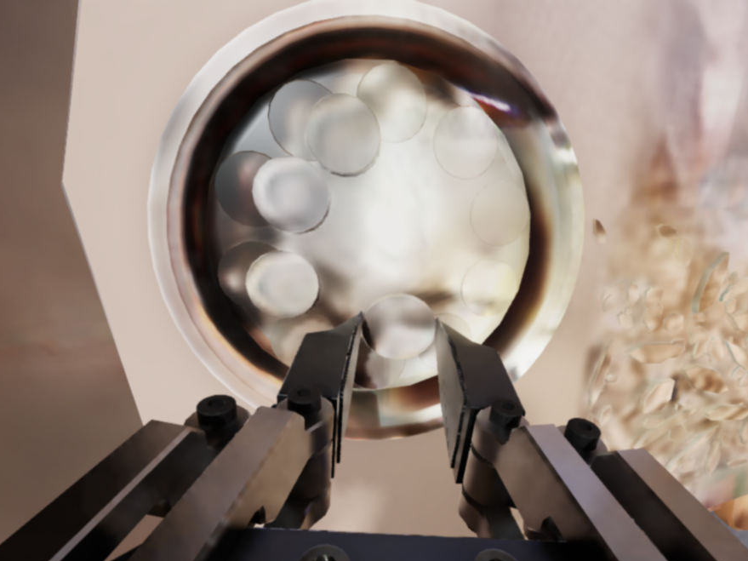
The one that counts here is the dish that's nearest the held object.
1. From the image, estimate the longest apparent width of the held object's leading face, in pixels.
75 px
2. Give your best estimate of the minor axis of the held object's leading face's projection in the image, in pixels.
64 px
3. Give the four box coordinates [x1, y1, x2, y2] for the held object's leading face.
[360, 292, 436, 356]
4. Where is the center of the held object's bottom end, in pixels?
(398, 326)
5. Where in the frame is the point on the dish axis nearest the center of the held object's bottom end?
(398, 257)
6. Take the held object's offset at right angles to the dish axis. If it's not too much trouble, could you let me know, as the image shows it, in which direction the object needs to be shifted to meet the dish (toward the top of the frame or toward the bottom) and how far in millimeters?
Toward the top of the frame, 22.9 mm
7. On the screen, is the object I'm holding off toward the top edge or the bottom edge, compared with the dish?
bottom
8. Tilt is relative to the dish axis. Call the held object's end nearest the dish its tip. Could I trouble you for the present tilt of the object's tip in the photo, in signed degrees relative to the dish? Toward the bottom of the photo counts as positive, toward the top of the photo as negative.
-13°
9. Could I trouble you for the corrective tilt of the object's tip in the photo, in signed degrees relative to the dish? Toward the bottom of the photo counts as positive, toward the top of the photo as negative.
+13°
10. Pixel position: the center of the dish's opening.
(391, 251)
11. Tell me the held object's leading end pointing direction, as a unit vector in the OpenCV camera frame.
[-0.05, -0.52, 0.85]
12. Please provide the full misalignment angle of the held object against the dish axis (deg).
17 degrees
